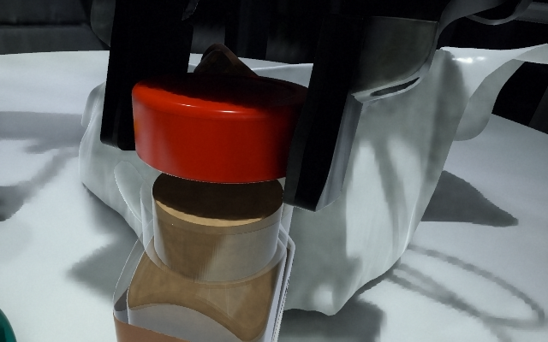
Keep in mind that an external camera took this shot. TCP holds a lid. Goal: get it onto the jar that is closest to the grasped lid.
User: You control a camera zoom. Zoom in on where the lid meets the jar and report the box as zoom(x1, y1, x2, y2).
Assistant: zoom(60, 0, 360, 300)
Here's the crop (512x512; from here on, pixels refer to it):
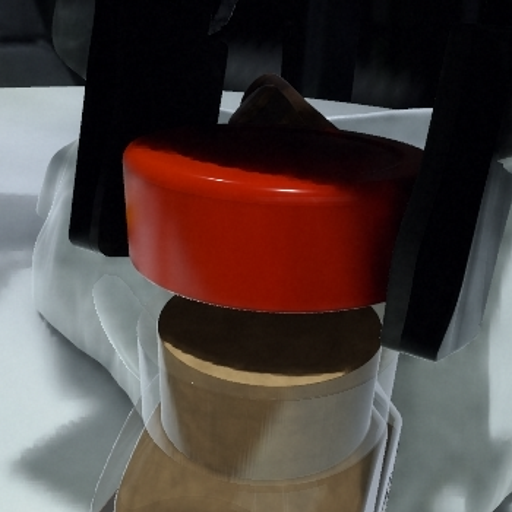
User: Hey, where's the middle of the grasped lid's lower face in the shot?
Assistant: (287, 249)
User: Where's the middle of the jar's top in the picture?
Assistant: (273, 318)
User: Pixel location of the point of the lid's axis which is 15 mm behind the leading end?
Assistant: (290, 149)
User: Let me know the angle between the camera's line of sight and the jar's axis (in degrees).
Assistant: 59°
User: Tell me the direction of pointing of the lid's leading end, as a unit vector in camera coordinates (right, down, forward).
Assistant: [-0.08, 0.91, 0.41]
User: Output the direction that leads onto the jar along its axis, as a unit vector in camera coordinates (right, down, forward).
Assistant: [-0.12, 0.88, 0.47]
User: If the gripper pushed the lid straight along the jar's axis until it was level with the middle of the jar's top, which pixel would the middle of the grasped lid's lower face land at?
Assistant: (284, 299)
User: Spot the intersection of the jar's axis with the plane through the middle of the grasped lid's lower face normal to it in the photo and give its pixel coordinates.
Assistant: (277, 265)
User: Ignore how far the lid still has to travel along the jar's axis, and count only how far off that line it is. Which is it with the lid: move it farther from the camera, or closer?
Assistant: Move it closer to the camera, 5.9 mm.
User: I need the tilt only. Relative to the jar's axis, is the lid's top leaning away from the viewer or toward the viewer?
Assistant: Away
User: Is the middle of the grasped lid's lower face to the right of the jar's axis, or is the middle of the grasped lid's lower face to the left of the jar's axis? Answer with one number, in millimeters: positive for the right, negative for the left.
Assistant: 1.4
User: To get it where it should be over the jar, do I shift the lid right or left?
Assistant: left
